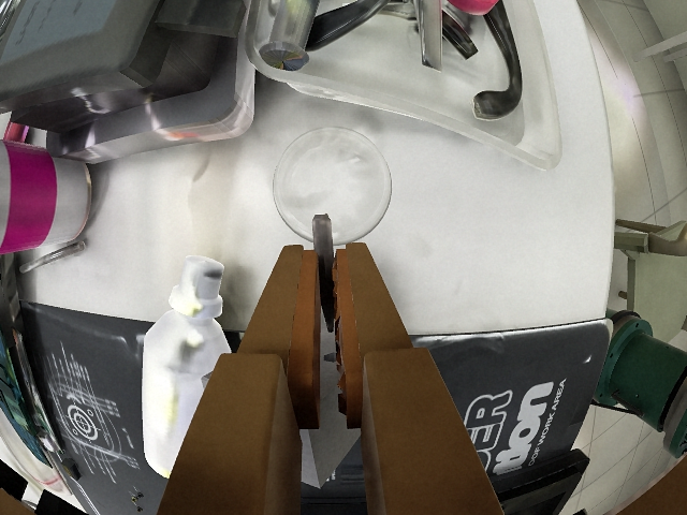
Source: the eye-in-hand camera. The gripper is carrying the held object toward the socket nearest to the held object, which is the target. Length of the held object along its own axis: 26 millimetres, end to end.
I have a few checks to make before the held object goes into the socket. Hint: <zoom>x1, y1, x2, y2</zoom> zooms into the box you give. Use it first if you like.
<zoom>190, 140, 460, 410</zoom>
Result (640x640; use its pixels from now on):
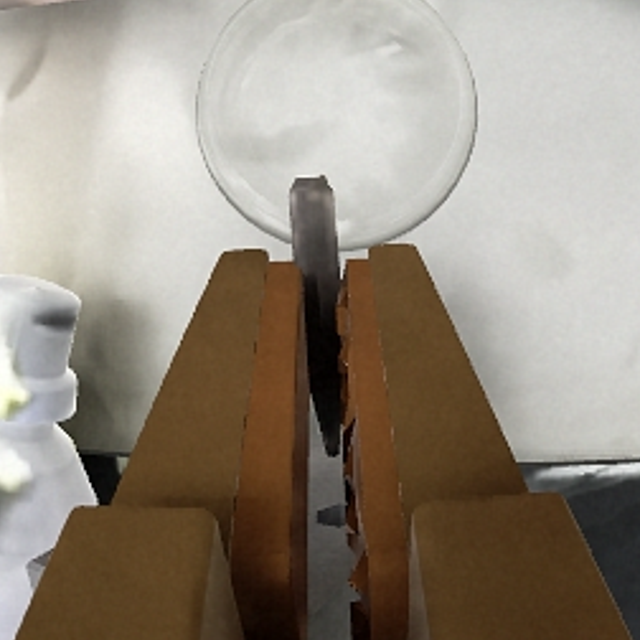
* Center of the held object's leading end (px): x=333, y=453
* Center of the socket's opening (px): x=339, y=515
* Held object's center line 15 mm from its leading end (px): x=320, y=303
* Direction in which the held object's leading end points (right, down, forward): [0.06, 0.97, 0.23]
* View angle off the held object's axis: 63°
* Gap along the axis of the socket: 9.4 mm
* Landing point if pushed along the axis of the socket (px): x=341, y=539
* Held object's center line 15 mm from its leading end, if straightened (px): x=318, y=299
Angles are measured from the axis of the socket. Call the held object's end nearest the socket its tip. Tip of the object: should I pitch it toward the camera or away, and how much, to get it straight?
Toward, 5°
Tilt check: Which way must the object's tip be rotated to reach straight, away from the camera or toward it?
The tip must be rotated 5° toward the camera.
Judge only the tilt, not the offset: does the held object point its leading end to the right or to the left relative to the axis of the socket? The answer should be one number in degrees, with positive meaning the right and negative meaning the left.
-1
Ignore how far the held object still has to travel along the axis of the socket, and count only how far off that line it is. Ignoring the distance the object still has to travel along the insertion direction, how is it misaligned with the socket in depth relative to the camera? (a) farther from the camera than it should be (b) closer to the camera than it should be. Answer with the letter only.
b
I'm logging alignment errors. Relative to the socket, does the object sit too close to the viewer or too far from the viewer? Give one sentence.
It sits too close to the viewer.
